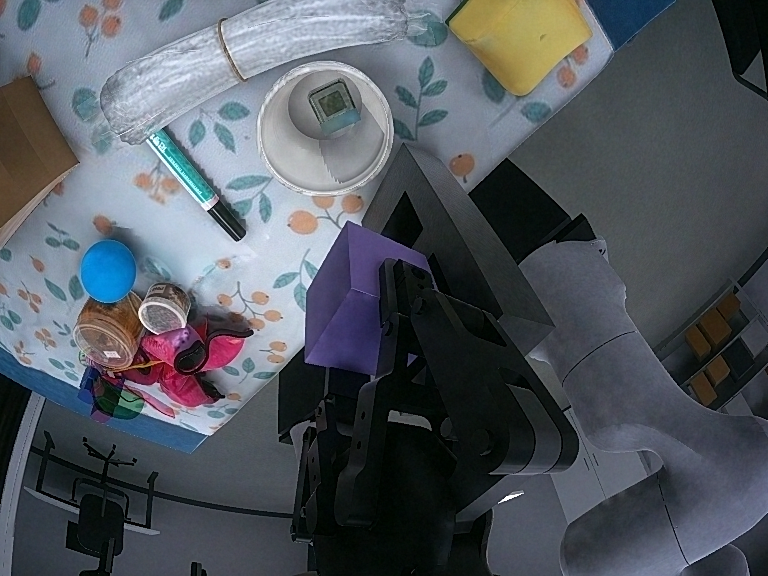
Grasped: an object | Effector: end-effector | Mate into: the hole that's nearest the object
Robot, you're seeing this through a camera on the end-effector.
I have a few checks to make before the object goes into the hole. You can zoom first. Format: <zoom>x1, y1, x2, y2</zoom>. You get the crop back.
<zoom>260, 220, 490, 450</zoom>
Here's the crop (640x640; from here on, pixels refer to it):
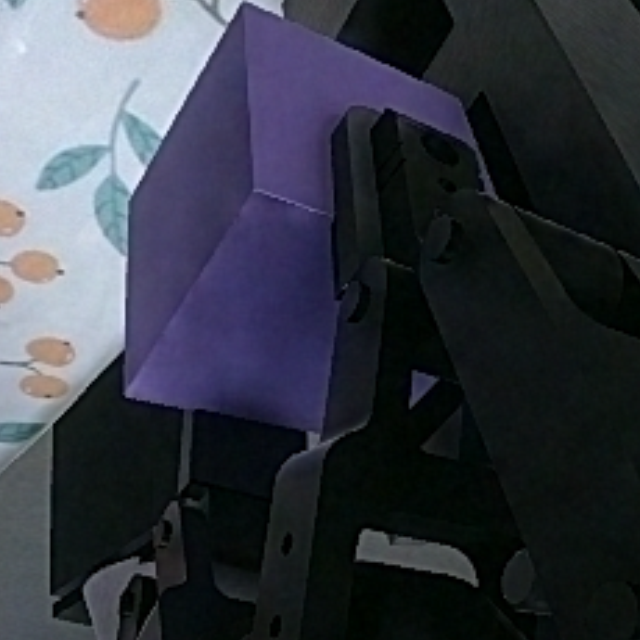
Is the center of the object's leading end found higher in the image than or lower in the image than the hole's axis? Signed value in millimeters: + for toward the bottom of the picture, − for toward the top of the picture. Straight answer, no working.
-0.2
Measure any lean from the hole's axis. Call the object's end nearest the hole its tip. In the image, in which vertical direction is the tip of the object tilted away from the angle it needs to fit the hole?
Down
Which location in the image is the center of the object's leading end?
[423, 269]
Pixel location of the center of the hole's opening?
[446, 275]
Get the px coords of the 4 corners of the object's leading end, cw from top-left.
[467, 97], [533, 287], [375, 444], [344, 256]
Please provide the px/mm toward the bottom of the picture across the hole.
5.1
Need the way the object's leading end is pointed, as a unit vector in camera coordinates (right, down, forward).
[0.86, 0.28, 0.41]
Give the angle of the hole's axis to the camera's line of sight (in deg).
59
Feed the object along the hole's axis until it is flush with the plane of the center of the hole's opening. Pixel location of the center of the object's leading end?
[445, 274]
